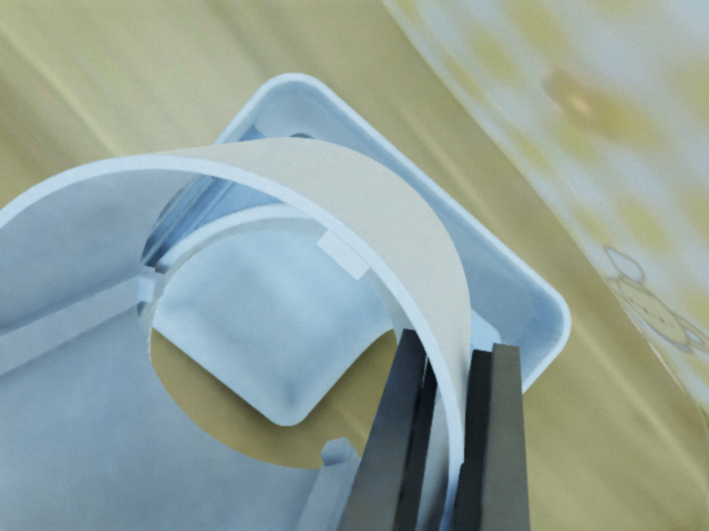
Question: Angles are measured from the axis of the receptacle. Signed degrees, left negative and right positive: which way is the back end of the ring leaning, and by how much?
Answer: -14°

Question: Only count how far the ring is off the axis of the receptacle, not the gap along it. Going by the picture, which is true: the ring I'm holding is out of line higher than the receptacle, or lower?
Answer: higher

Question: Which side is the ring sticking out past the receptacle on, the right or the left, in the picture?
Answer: left

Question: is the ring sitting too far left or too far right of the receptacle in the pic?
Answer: too far left

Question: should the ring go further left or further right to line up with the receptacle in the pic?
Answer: further right

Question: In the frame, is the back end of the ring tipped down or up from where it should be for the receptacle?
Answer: down
